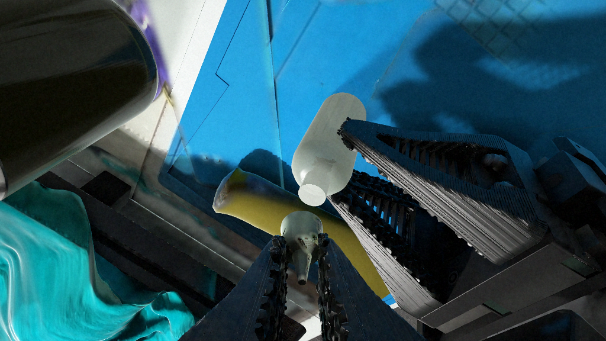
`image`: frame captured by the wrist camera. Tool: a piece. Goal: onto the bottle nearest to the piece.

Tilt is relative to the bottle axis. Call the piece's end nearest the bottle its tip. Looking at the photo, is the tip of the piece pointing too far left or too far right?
It's pointing too far left.
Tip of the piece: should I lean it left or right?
Right.
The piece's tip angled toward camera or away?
away
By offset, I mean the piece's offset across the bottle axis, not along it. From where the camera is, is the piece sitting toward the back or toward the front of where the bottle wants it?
back
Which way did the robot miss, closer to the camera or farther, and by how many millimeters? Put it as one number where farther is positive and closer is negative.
+3 mm
